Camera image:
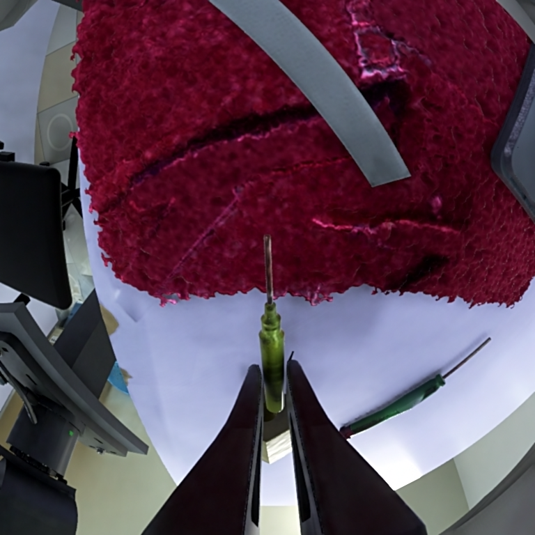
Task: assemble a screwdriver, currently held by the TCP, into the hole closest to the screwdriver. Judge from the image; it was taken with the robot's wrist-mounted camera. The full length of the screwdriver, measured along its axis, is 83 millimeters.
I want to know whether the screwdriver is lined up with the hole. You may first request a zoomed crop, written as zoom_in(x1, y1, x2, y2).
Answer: zoom_in(220, 350, 320, 450)
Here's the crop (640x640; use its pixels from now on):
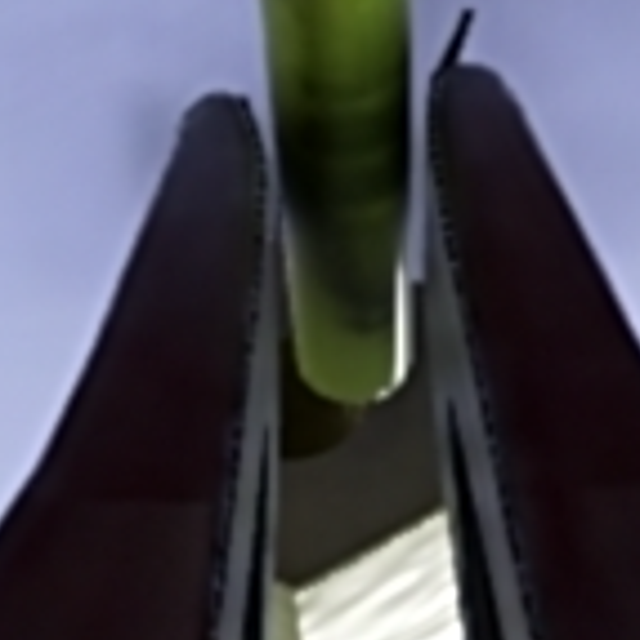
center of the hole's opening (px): (290, 399)
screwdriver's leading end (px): (354, 360)
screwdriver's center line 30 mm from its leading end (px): (341, 104)
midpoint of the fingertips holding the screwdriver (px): (344, 137)
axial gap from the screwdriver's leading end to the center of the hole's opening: 13 mm
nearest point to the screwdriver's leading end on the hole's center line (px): (279, 320)
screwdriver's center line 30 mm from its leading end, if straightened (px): (338, 125)
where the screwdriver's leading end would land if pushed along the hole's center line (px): (359, 436)
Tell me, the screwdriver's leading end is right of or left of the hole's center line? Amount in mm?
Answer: right, 5 mm
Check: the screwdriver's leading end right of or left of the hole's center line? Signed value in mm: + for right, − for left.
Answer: 5
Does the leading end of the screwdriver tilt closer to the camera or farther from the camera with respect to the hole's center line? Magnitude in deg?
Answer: closer, 3°
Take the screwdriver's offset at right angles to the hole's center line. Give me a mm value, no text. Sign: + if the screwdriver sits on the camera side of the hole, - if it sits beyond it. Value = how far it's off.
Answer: 4
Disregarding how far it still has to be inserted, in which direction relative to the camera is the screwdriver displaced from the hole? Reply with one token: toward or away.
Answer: toward
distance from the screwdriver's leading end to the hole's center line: 6 mm
